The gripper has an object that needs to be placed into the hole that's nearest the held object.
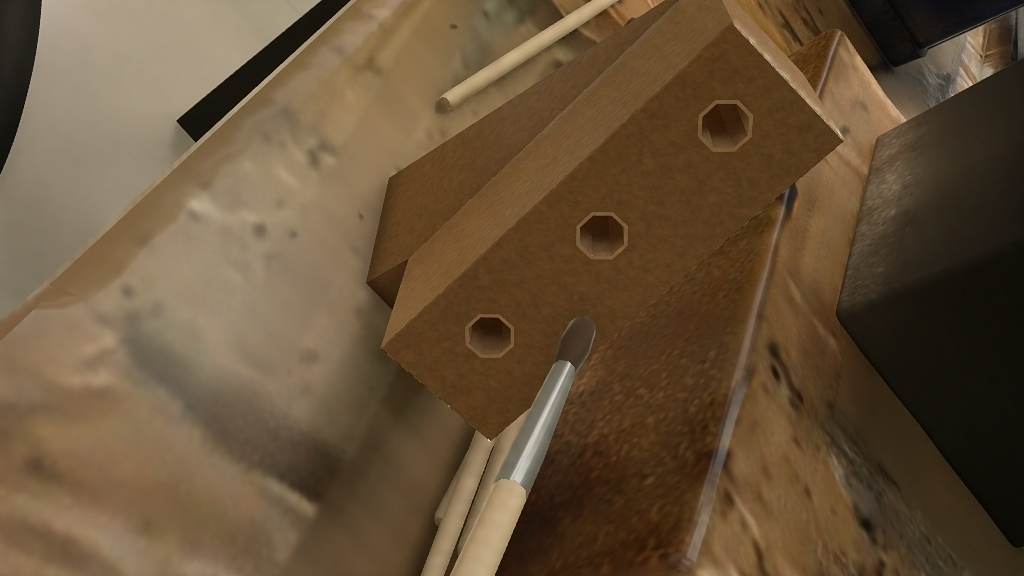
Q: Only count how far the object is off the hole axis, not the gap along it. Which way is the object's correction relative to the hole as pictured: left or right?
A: Right

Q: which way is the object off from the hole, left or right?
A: left

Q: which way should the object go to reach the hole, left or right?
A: right

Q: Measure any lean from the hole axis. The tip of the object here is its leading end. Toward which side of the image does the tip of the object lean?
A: Right

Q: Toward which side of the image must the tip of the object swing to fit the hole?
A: Left

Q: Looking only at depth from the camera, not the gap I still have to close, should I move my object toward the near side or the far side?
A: Toward the near side.

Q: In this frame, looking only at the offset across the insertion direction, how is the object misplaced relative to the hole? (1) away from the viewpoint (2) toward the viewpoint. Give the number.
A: 1

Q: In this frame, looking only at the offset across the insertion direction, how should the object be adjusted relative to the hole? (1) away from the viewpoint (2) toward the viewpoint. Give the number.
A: 2

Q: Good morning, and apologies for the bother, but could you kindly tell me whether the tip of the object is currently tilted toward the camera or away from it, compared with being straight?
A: Toward

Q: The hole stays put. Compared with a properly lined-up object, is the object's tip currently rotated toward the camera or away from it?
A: The tip is rotated 7° toward the camera.
